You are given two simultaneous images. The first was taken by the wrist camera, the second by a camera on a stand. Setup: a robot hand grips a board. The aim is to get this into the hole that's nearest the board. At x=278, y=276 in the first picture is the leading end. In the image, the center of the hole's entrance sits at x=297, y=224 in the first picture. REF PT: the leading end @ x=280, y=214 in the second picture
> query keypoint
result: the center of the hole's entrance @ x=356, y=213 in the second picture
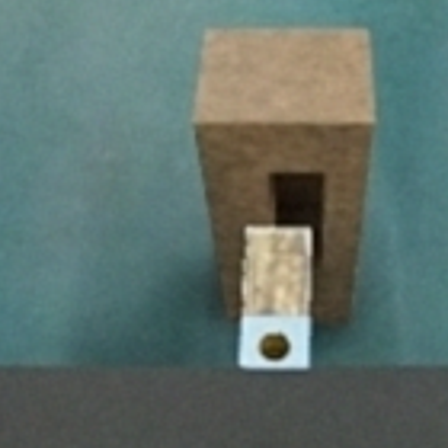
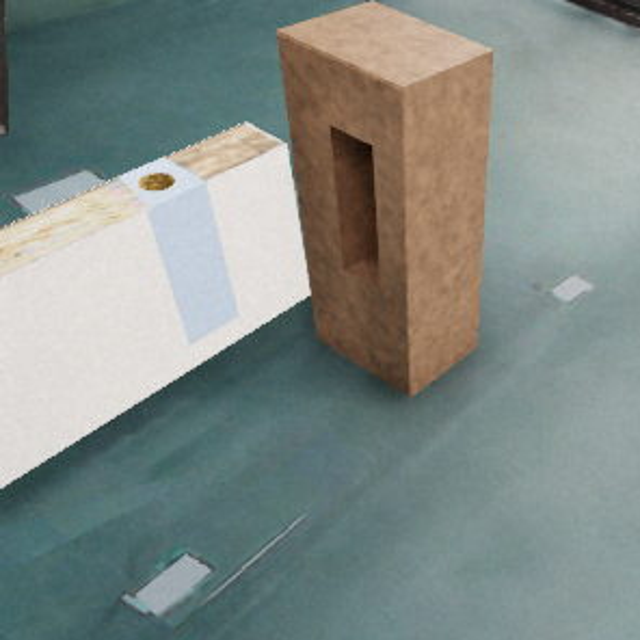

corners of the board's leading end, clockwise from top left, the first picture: x=247, y=228, x=309, y=229, x=304, y=316, x=254, y=315
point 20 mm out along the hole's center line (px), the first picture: x=296, y=277
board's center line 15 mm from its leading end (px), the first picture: x=277, y=322
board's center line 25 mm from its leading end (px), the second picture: x=210, y=251
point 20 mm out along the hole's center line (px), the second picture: x=309, y=238
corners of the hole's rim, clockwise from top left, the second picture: x=329, y=124, x=372, y=145, x=380, y=291, x=343, y=270
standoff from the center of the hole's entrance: 25.2 mm
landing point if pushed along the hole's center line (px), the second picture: x=343, y=183
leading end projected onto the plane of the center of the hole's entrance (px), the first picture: x=281, y=208
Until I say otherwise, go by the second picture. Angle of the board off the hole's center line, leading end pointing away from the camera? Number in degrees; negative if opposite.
-1.4
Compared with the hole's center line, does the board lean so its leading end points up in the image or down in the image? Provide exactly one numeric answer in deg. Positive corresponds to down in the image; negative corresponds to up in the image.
-1.7
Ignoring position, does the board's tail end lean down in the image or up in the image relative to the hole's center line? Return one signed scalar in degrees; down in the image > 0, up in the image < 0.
1.7
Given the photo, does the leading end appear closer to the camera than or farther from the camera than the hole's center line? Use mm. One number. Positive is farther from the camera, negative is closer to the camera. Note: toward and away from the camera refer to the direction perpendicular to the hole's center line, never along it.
-1.4
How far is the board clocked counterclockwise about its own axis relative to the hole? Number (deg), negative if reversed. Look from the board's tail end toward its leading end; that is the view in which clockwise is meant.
-1.0
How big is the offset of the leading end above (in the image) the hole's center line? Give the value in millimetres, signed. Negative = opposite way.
9.8
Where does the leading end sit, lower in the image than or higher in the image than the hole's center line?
higher
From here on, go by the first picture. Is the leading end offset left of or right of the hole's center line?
left
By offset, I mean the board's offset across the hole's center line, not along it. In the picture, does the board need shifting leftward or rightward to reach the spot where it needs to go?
It needs shifting rightward.
